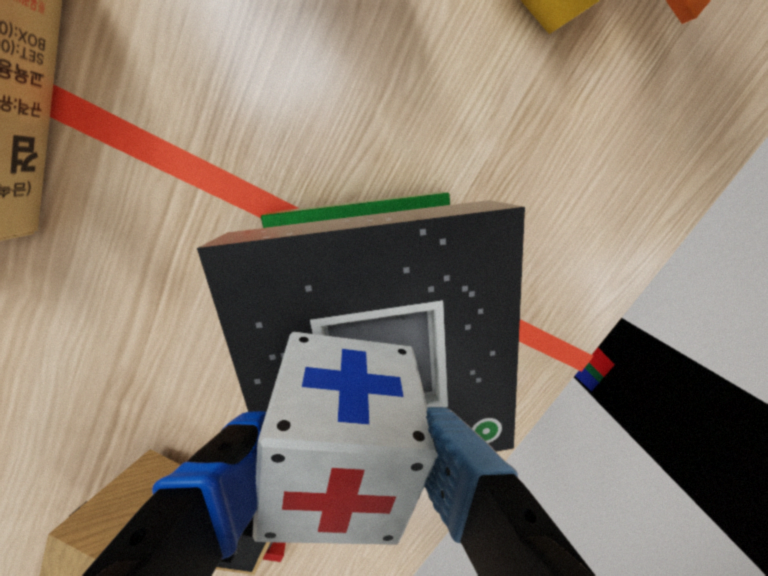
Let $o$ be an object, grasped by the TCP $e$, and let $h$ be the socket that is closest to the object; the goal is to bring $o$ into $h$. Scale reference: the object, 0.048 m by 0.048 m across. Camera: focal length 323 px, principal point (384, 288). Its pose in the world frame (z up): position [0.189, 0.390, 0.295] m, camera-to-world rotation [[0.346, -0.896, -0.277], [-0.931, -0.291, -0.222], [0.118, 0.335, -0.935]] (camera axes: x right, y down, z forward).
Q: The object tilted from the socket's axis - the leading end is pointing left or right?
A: right
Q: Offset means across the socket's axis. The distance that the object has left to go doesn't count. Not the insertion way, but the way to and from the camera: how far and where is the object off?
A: 3 mm too close to the camera
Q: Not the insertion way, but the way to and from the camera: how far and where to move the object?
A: 3 mm farther from the camera
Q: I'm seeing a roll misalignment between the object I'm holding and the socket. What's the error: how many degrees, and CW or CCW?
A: 17° CW
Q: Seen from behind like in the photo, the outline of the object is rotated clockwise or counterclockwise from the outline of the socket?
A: clockwise
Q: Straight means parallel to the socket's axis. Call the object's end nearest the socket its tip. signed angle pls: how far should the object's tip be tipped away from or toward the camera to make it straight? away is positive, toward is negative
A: +8°
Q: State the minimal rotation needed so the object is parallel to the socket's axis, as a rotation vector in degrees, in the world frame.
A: [-1, 8, 0]
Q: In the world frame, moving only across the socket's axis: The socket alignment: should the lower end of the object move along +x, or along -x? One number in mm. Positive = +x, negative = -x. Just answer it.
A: 5
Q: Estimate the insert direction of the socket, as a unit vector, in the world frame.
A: [0.00, 0.00, -1.00]
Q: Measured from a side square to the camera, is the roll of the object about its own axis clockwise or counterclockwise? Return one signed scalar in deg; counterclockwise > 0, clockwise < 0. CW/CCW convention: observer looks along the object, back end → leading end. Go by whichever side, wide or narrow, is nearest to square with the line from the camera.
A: -7
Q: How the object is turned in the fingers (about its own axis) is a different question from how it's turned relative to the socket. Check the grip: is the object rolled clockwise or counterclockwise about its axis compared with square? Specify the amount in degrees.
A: clockwise, 9 degrees
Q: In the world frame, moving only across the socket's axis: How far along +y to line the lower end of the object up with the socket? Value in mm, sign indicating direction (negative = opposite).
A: -18
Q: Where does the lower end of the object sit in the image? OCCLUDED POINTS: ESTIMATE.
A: (344, 382)
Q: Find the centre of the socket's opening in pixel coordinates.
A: (384, 367)
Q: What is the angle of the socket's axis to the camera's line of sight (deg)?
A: 34 degrees
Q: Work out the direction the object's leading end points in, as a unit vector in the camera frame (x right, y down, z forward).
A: [-0.08, -0.47, 0.88]
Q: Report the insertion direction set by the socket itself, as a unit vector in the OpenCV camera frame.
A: [-0.12, -0.34, 0.93]
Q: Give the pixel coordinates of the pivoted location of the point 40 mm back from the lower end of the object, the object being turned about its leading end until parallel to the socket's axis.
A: (345, 462)
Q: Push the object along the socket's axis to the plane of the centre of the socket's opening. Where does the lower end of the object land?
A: (344, 367)
